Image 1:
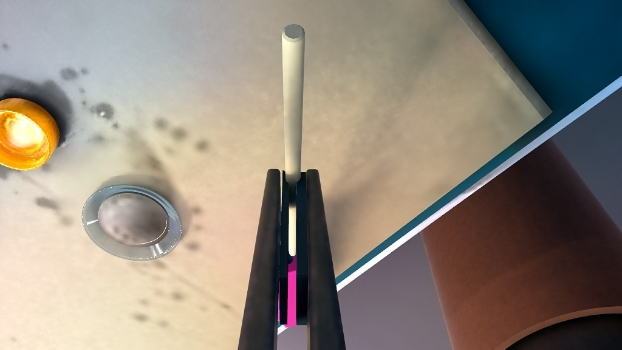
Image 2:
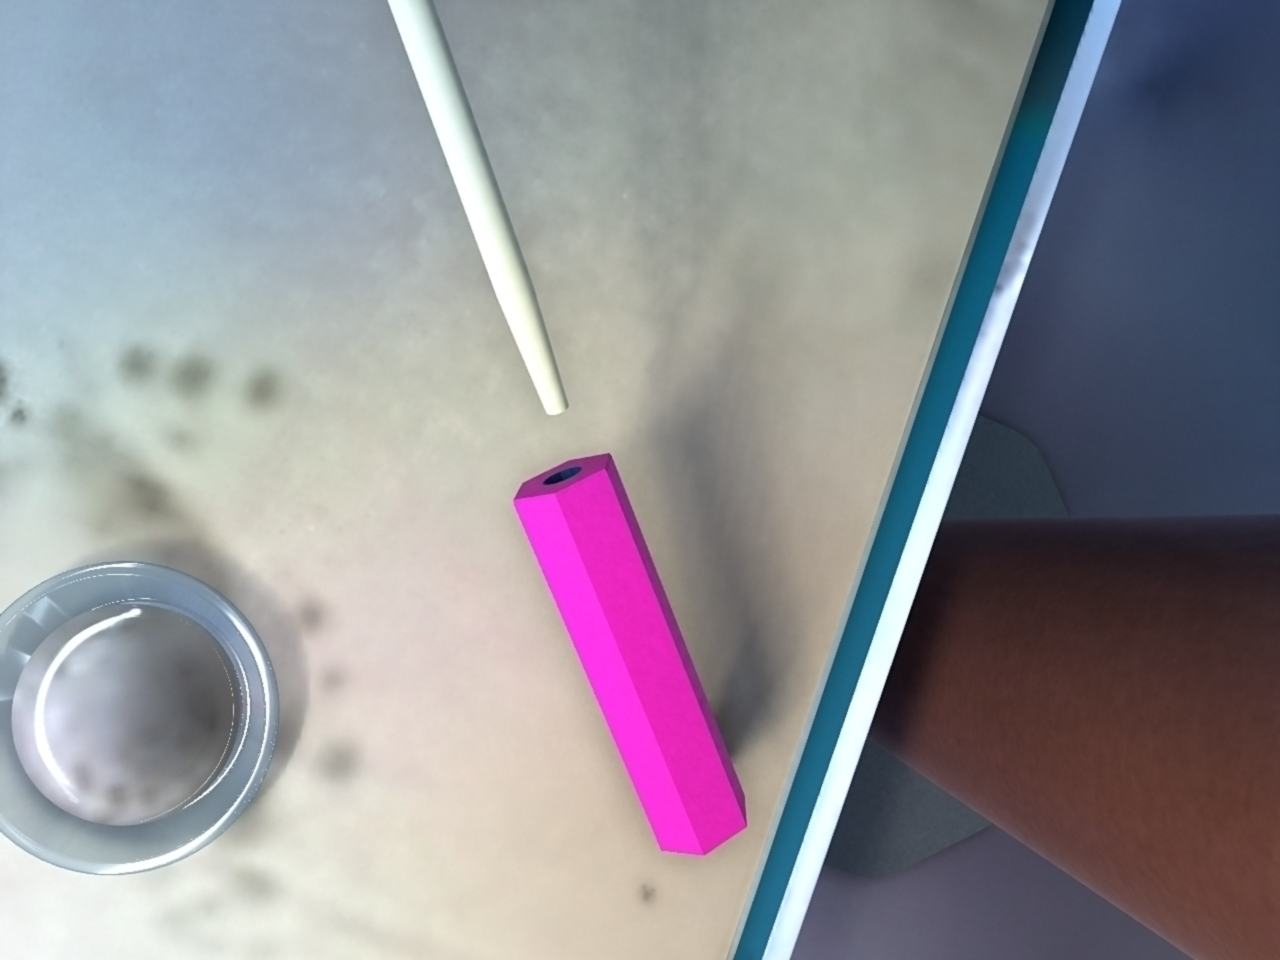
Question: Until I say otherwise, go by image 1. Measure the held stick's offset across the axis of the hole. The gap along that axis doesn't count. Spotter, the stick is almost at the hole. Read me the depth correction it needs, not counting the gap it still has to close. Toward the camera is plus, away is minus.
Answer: -2 mm
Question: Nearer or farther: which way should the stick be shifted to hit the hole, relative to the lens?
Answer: Farther
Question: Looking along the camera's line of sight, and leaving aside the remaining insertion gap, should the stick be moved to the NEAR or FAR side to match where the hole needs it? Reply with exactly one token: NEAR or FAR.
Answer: FAR
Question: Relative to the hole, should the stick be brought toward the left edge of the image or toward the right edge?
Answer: It should be brought toward the left edge.
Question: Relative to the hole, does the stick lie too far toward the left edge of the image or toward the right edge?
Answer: It lies too far toward the right edge.
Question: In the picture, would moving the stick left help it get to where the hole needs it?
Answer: Yes
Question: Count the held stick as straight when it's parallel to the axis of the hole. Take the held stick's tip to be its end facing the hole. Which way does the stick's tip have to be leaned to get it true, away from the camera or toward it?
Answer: Toward
